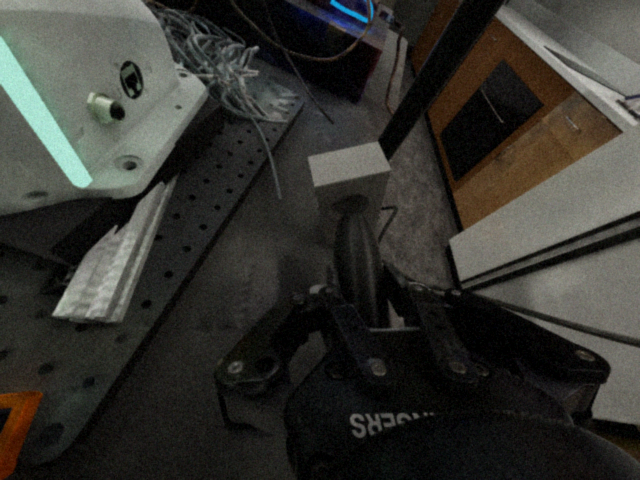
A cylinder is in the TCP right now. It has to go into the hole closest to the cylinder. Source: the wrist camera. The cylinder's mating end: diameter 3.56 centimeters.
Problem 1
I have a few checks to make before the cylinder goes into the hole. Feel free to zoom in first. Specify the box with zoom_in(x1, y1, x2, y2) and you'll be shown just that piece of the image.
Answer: zoom_in(280, 180, 450, 350)
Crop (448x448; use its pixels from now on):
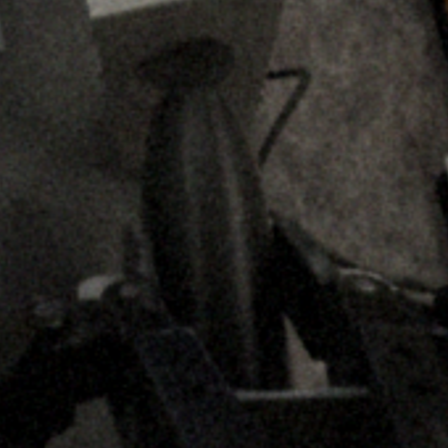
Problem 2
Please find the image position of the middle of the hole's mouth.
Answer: [182, 73]
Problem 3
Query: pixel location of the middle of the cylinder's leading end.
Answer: [191, 102]
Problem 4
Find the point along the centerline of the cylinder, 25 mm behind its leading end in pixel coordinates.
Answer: [198, 173]
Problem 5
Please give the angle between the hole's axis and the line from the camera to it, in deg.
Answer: 56
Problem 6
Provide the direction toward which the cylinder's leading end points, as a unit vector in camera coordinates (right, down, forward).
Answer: [-0.04, -0.93, 0.36]
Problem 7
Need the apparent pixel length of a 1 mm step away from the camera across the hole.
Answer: 1.6
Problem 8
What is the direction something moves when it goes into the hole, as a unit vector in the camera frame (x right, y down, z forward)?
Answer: [-0.19, -0.87, 0.46]
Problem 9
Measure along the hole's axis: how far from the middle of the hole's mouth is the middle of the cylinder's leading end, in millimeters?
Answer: 11.8 mm
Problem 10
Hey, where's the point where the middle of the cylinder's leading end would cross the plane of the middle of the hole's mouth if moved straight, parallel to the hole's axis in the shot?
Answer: [182, 73]
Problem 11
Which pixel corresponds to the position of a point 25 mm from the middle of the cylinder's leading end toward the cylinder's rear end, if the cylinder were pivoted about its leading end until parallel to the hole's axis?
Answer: [211, 168]
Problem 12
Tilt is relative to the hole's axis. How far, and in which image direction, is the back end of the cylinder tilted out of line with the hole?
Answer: 10° to the left
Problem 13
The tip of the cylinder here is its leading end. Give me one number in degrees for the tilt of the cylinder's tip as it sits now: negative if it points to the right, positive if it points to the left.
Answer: -10°
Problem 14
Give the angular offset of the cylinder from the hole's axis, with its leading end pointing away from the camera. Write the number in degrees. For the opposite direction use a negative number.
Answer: -4
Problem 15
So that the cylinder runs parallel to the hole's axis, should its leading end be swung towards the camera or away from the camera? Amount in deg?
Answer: 4° away
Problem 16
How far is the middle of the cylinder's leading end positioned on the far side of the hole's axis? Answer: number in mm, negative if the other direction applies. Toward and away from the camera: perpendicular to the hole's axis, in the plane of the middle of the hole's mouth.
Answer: 0.0
